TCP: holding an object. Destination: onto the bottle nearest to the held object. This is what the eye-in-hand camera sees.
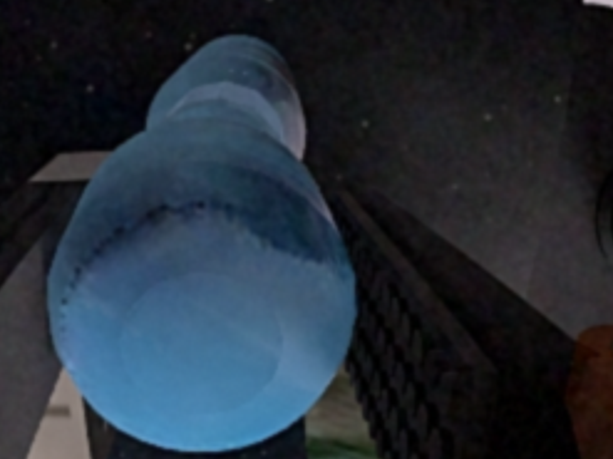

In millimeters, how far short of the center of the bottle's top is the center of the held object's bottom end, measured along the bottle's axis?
Unclear when looking along the axis: roughly 58 to 76 mm. A look from the side would help.
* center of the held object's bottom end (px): (202, 242)
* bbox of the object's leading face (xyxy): [76, 117, 328, 352]
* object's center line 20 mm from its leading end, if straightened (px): (188, 296)
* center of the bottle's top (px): (216, 167)
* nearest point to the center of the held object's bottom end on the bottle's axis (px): (188, 265)
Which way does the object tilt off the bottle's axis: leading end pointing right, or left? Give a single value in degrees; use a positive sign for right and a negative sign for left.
-5
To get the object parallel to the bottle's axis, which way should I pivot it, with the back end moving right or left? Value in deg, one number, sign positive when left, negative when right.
5
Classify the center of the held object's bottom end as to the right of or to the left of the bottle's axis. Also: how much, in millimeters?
right, 2.2 mm
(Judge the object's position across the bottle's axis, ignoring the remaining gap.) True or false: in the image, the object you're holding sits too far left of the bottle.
False
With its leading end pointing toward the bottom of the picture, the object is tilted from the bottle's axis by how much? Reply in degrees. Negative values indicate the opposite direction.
-1
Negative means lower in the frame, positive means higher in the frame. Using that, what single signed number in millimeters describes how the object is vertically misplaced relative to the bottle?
+3.8 mm
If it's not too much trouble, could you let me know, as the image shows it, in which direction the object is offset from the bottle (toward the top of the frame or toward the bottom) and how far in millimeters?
Toward the top of the frame, 3.8 mm
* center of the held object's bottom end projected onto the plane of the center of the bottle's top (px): (225, 152)
